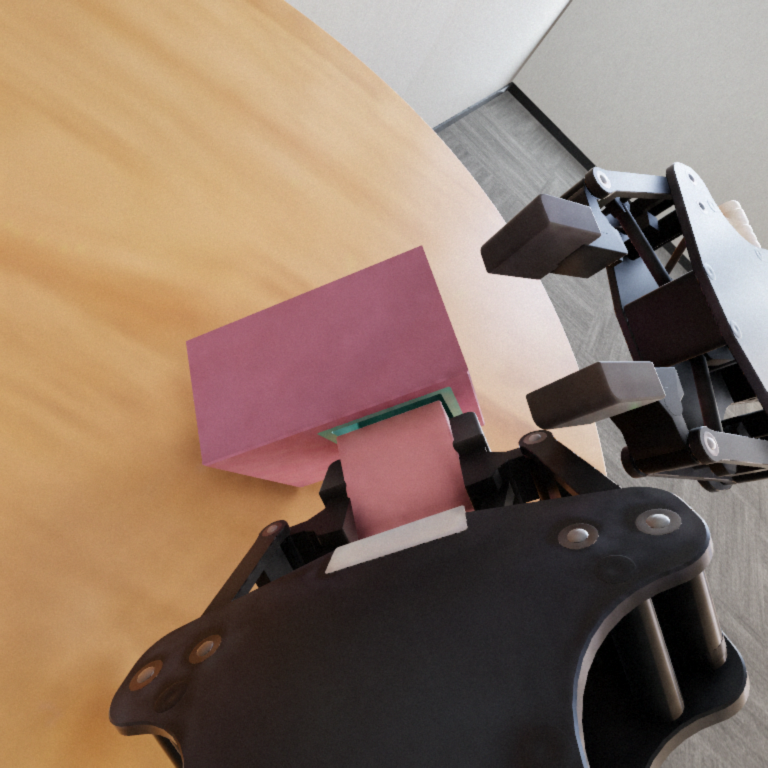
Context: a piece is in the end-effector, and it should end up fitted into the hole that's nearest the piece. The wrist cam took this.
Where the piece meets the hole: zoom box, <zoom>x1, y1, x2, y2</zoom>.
<zoom>310, 320, 560, 570</zoom>
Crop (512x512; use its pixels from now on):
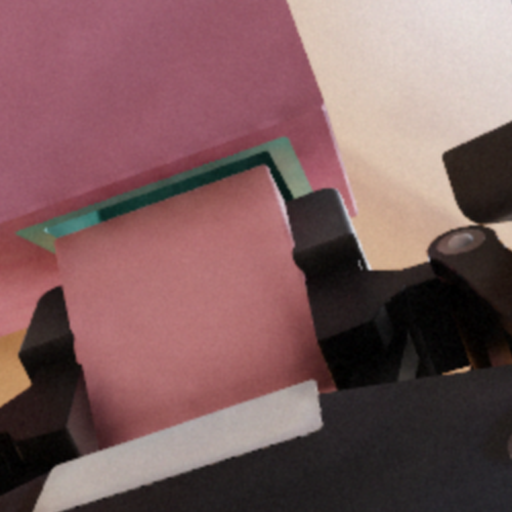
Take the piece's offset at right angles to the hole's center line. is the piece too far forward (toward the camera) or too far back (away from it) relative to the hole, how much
too far forward, 2.7 mm
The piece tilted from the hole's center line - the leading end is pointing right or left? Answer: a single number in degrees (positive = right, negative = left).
1
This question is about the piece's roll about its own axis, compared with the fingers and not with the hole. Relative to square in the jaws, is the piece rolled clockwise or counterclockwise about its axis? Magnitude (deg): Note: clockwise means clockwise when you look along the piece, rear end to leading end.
clockwise, 1 deg
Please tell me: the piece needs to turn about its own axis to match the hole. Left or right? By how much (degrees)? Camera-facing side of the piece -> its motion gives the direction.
0 deg
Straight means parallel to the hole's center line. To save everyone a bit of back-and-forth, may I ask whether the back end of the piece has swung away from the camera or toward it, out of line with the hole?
Toward
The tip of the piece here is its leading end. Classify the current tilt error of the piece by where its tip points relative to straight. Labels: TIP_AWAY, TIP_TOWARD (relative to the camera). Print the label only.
TIP_AWAY
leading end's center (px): x=187, y=241
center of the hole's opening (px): x=181, y=216
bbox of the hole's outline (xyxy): [42, 150, 298, 268]
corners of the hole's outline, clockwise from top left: x=42, y=229, x=267, y=150, x=298, y=205, x=112, y=268
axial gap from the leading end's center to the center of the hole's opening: 4.6 mm
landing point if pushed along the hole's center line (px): x=178, y=211
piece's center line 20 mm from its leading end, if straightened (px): x=228, y=378
